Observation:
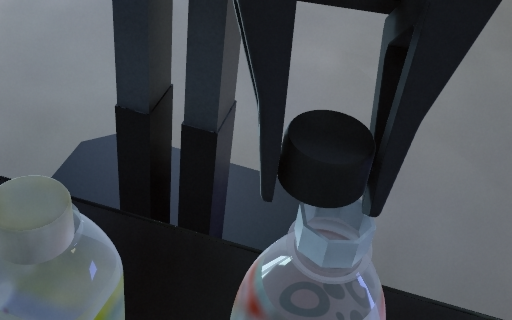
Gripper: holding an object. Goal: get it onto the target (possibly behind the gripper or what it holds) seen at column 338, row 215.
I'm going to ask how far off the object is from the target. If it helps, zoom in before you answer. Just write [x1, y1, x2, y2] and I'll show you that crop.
[220, 100, 410, 290]
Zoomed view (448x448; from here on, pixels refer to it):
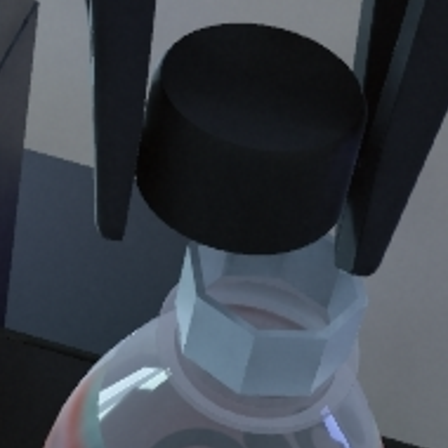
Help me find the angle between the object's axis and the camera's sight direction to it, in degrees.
53°
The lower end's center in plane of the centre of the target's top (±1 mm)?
no
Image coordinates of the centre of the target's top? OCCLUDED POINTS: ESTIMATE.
[278, 271]
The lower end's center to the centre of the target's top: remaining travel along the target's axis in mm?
15.6 mm
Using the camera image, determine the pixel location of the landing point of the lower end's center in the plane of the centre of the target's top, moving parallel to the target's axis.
[221, 255]
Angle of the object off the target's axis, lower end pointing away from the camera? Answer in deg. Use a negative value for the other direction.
-4
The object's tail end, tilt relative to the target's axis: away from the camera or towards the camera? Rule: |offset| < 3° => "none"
away
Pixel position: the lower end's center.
[239, 177]
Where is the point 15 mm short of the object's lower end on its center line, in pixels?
[259, 91]
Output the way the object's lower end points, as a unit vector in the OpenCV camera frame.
[-0.12, 0.79, 0.60]
